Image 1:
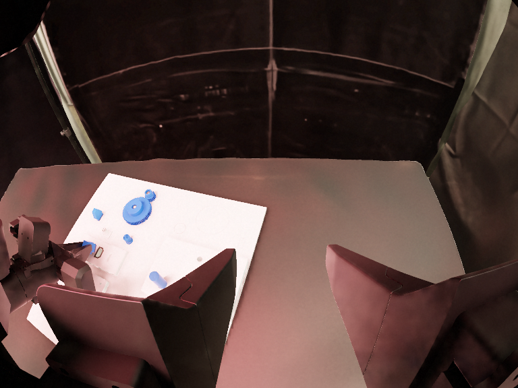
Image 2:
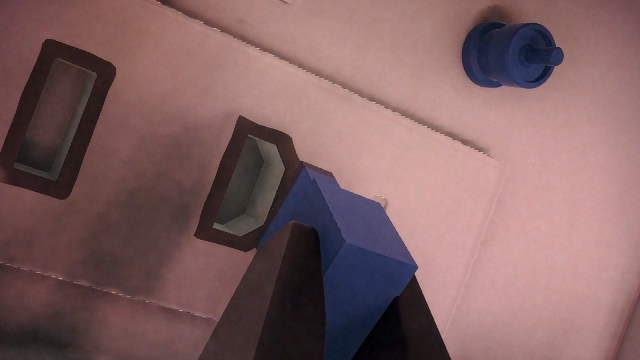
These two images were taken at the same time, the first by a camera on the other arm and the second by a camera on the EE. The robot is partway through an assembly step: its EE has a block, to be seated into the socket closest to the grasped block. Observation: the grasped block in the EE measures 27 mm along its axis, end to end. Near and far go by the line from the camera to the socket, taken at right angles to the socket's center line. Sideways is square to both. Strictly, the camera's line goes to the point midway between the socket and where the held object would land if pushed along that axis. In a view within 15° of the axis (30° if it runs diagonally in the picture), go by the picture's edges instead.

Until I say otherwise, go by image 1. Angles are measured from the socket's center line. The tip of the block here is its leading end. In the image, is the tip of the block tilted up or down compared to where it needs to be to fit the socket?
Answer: up
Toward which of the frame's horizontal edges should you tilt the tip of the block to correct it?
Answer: Toward the bottom edge
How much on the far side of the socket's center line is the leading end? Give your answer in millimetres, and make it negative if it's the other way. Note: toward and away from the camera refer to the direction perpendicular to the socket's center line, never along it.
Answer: -0.5
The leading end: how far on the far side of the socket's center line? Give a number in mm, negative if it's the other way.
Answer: -0.5
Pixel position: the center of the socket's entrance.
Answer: (99, 252)
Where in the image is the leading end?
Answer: (94, 248)
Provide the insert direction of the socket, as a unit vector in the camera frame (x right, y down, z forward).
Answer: [0.01, 0.61, 0.79]
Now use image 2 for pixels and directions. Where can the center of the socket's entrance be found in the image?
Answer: (253, 189)
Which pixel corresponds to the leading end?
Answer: (297, 209)
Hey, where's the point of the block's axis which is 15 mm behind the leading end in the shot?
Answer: (320, 262)
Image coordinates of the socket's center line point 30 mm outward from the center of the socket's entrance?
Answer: (324, 221)
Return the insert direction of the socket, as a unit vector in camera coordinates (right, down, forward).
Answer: [-0.44, -0.15, 0.89]
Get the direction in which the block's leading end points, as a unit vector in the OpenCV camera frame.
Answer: [-0.26, -0.50, 0.83]
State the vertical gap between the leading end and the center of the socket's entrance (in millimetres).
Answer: 18.8
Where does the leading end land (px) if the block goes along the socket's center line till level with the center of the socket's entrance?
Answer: (256, 190)
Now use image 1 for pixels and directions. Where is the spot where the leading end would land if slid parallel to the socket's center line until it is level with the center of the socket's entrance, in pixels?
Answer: (99, 252)
